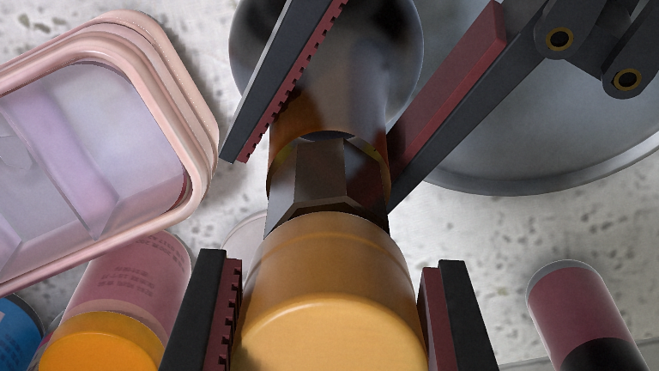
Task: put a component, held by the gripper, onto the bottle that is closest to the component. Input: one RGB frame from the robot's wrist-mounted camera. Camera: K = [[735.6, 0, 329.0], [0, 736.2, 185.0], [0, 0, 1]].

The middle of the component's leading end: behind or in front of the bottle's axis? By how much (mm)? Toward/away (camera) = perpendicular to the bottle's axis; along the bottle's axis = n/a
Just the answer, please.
Behind, 2.5 mm
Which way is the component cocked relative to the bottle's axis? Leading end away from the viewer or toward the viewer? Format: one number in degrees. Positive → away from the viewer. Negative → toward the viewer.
+4.3
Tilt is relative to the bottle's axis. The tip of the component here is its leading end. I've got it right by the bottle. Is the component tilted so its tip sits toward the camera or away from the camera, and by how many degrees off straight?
Tip away from the camera, 4.3°
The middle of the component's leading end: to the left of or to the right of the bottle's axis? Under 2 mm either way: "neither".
neither
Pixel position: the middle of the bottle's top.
[329, 254]
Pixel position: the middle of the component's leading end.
[328, 283]
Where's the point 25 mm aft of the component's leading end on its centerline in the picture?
[328, 358]
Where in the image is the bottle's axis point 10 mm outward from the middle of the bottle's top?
[329, 281]
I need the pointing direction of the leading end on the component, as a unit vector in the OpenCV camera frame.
[0.00, -0.40, 0.92]
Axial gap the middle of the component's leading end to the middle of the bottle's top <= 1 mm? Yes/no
No
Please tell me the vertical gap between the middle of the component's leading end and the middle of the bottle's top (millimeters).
6.9 mm
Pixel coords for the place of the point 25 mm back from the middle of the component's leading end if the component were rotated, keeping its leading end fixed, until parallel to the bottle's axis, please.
[329, 367]
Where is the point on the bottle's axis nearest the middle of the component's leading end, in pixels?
[329, 272]
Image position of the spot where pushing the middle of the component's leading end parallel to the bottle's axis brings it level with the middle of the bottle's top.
[328, 264]
